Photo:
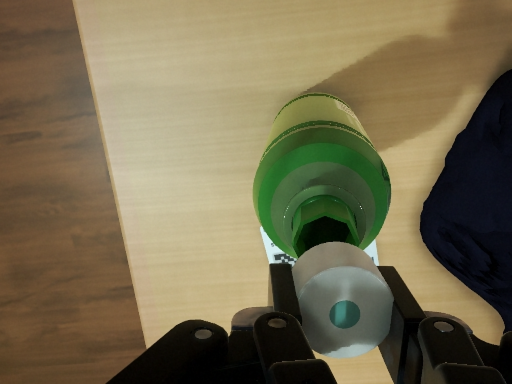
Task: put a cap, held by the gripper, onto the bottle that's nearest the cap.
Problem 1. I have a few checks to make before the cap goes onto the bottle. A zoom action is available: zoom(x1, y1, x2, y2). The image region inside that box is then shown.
zoom(250, 174, 460, 384)
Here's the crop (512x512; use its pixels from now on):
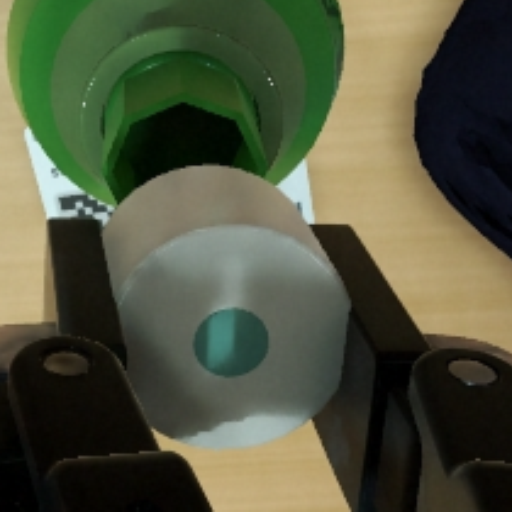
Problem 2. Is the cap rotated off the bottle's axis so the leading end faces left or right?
left
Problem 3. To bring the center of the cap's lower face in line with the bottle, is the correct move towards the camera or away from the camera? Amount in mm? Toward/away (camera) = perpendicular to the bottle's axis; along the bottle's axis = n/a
towards, 5.1 mm
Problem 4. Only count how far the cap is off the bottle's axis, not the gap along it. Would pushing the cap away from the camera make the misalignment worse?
Yes
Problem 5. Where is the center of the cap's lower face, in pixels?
(202, 267)
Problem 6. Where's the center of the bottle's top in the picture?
(184, 170)
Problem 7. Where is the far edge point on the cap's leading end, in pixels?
(213, 365)
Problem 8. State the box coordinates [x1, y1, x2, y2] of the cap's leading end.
[92, 163, 313, 366]
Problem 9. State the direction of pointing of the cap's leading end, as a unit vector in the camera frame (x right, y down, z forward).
[-0.02, -0.26, 0.96]
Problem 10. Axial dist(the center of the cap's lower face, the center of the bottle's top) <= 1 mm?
no
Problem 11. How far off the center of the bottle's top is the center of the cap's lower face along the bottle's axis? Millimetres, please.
21.2 mm
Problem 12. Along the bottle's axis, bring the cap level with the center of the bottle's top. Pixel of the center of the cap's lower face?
(195, 200)
